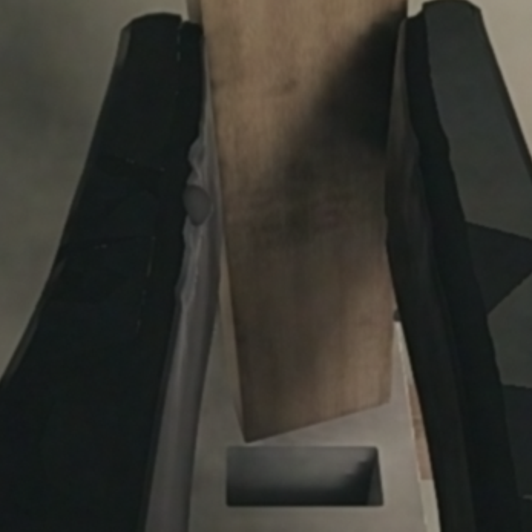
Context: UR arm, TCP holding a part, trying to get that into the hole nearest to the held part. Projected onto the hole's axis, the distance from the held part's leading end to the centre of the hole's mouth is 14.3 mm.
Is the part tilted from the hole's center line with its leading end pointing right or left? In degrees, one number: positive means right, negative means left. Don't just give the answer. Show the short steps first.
Leading end at [310, 398]
50 mm back along its center line: [300, 93]
If it were straight, that would be at [355, 49]
The difference has a component of 47.6 px left
At about 10.83 px/mm, that's 47.6 / 10.83 = 4.4 mm
Its back end leans asin(4.4 / 50) = 5° that way, so its leading end points right
Answer: 5
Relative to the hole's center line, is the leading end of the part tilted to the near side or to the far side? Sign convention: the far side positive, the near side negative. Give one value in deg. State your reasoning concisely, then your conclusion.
Leading end at [310, 398]
50 mm back along its center line: [300, 93]
If it were straight, that would be at [355, 49]
The difference has a component of 44.9 px to the near side
At about 6.33 px/mm, that's 44.9 / 6.33 = 7.1 mm
Its back end leans asin(7.1 / 50) = 8° that way, so its leading end points to the far side
Answer: 8
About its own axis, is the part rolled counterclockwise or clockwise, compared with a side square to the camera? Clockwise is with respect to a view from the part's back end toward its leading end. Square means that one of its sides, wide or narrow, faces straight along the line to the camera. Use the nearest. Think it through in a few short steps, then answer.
Across its leading end, its midline runs from [237, 419] to [381, 378]
Square to the camera, that would run from [234, 401] to [385, 395]
So it's rolled about 15° counterclockwise
Answer: Counterclockwise
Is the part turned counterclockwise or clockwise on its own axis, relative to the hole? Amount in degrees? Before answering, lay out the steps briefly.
Across its leading end, its midline runs from [237, 419] to [381, 378]
Matched to the hole, that would run from [234, 403] to [385, 394]
So it's rolled about 14° counterclockwise
Answer: 14° counterclockwise
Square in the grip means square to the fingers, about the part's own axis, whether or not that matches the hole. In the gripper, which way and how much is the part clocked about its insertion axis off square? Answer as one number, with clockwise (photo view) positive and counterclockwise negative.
-16°
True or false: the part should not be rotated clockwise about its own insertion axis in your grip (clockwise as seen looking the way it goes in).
False
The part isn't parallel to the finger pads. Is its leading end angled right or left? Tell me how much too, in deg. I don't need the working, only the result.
0°
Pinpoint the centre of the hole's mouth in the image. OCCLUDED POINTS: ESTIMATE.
[304, 475]
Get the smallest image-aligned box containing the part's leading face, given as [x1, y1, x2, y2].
[229, 353, 392, 447]
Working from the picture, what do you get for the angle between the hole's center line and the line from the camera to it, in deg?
36
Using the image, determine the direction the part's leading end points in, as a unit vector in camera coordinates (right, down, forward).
[0.00, 0.75, 0.66]
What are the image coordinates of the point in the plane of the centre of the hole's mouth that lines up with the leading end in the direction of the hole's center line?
[300, 475]
